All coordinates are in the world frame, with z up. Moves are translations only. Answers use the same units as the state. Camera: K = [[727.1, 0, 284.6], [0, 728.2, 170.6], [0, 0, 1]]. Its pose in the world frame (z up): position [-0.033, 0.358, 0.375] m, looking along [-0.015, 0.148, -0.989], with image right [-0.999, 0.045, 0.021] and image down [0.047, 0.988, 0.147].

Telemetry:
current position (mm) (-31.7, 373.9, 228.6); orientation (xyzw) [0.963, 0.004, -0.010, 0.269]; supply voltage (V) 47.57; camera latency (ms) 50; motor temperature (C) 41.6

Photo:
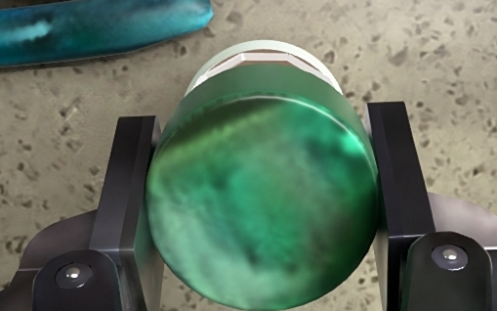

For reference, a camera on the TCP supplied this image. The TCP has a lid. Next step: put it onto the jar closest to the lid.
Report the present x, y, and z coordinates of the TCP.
(-31.7, 373.9, 228.6)
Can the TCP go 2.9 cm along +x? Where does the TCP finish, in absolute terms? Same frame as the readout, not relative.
(-2.7, 373.9, 228.6)
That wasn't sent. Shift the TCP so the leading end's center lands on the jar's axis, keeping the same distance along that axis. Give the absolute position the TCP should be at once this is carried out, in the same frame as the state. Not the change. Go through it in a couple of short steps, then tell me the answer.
Now at (-31.7, 373.9, 228.6)
Move by (-0.1, -4.7, 0.0)
x: -31.7 - 0.1 = -31.8
y: 373.9 - 4.7 = 369.2
z: 228.6 + 0.0 = 228.6
Final answer: (-31.8, 369.2, 228.6)
